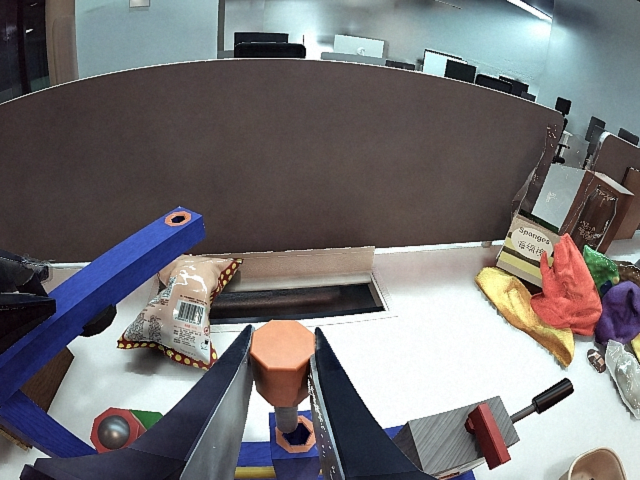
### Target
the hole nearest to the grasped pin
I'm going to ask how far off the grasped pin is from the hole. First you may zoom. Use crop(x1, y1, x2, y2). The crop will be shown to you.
crop(240, 370, 340, 470)
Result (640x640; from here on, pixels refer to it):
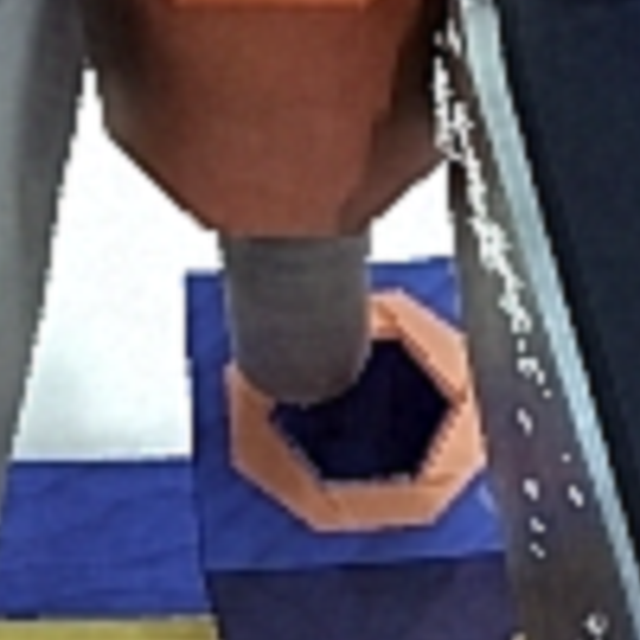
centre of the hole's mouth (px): [361, 408]
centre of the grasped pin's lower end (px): [301, 368]
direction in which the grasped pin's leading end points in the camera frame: [-0.06, 0.83, 0.55]
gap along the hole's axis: 4.0 mm
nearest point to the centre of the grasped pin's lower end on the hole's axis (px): [362, 392]
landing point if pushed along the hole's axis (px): [302, 384]
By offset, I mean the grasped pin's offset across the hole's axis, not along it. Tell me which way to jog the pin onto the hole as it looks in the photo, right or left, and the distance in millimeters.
Right, 4.5 millimeters
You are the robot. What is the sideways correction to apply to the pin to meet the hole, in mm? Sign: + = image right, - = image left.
+4.5 mm
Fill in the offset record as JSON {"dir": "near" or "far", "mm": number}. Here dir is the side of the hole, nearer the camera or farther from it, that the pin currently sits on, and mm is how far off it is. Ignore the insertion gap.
{"dir": "far", "mm": 2.0}
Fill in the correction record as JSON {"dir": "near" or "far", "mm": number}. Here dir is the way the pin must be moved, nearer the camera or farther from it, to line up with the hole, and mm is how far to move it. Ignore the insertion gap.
{"dir": "near", "mm": 2.0}
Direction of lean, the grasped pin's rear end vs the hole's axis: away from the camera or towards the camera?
away
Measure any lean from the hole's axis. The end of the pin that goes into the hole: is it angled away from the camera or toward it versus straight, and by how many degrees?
Toward the camera, 2°
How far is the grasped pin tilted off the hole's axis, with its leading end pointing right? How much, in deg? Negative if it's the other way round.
1
